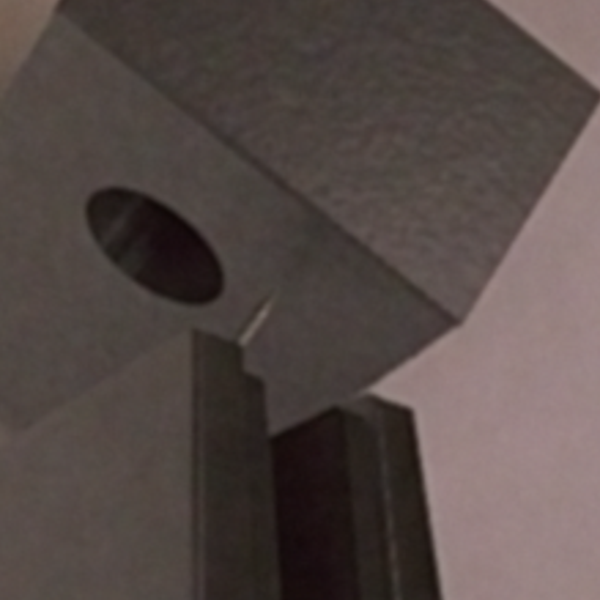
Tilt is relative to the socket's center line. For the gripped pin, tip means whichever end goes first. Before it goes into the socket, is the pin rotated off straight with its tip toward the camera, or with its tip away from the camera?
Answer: It's rotated with its tip toward the camera.
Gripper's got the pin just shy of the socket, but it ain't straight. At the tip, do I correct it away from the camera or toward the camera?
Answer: Away
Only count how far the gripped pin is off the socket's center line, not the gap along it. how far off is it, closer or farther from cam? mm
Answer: closer, 7 mm
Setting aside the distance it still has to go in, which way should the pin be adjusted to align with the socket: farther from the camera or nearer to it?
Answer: Farther
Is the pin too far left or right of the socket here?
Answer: right
